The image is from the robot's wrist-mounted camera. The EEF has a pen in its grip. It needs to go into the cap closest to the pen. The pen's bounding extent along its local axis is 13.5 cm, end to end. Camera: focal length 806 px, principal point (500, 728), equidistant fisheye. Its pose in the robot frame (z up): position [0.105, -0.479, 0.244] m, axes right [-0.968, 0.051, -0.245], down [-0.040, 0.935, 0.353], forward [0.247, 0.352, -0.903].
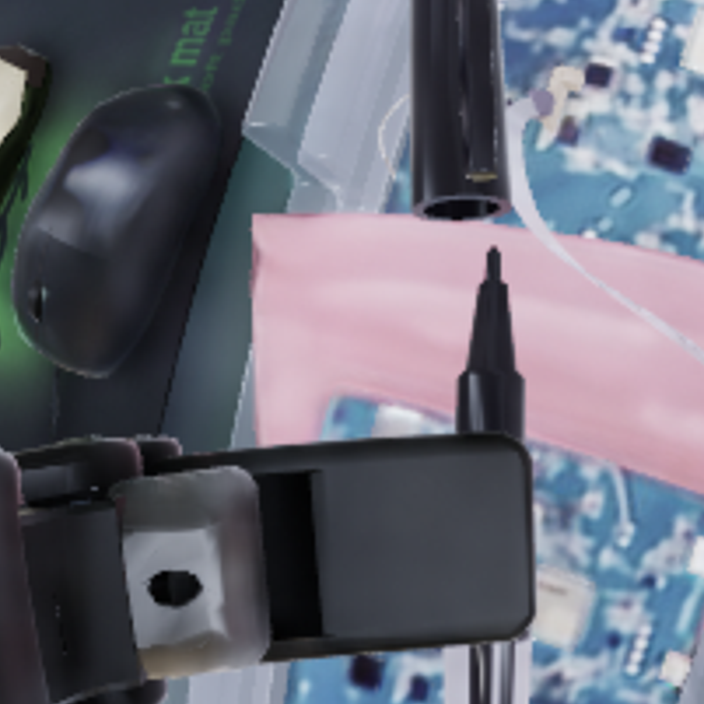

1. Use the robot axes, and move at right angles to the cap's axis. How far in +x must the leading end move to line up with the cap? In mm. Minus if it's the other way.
3.1
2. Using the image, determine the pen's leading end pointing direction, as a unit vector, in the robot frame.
[-0.06, -1.00, -0.03]
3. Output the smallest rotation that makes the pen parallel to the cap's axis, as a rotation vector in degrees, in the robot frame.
[-1, 0, 3]
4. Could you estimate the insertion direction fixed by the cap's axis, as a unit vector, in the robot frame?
[-0.02, -1.00, 0.00]
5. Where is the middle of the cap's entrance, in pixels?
(462, 209)
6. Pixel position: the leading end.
(493, 246)
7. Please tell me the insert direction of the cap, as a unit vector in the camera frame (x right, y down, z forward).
[-0.04, -0.93, -0.35]
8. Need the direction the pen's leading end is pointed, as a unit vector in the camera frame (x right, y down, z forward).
[0.02, -0.94, -0.34]
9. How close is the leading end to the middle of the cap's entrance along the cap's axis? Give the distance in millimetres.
4.5 mm
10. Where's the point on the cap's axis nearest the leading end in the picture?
(463, 247)
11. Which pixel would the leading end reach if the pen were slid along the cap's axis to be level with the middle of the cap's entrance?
(492, 208)
